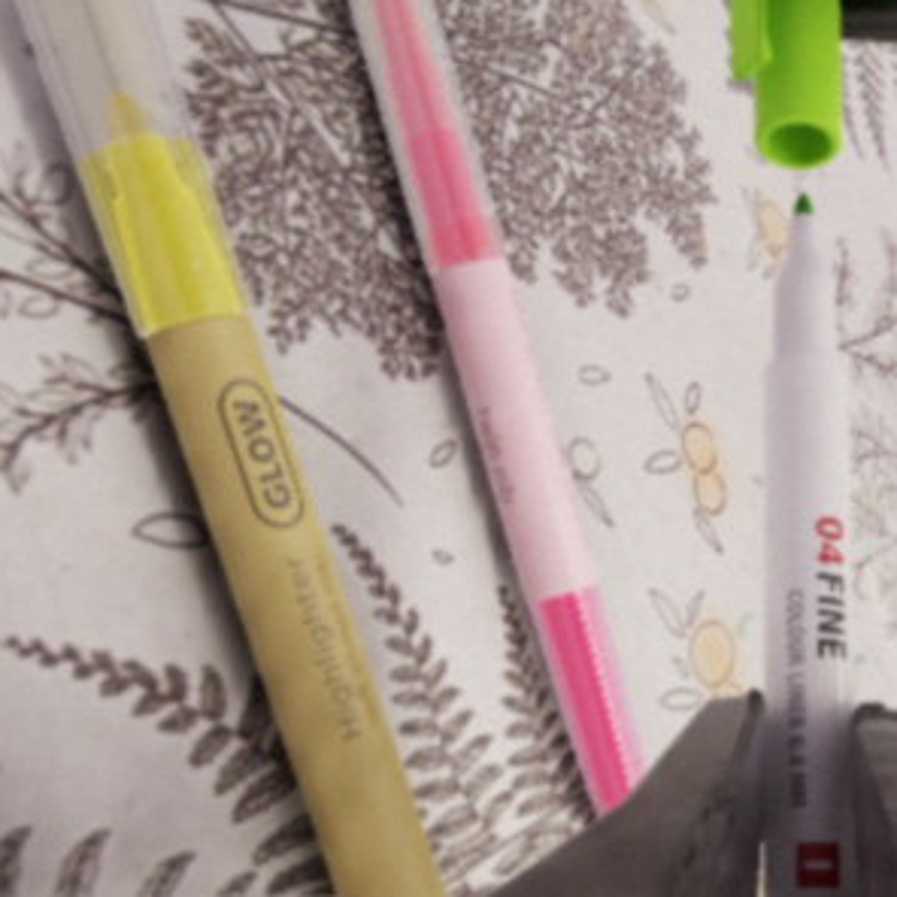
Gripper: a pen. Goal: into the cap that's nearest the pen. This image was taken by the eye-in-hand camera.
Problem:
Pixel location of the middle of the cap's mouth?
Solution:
(798, 144)
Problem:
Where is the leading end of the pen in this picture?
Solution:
(803, 194)
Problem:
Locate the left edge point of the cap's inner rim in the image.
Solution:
(764, 144)
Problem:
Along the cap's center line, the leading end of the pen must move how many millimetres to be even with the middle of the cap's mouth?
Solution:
9.4 mm
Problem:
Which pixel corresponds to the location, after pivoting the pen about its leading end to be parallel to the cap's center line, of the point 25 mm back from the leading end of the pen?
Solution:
(805, 381)
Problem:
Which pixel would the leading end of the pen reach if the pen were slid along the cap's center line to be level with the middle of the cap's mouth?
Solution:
(802, 128)
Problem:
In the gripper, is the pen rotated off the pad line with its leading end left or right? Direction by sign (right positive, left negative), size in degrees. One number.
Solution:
0
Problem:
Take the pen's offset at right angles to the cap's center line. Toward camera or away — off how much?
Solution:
3.4 mm toward the camera.
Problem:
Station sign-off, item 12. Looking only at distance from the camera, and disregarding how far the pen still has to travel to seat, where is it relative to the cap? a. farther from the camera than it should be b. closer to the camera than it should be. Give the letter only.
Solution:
b
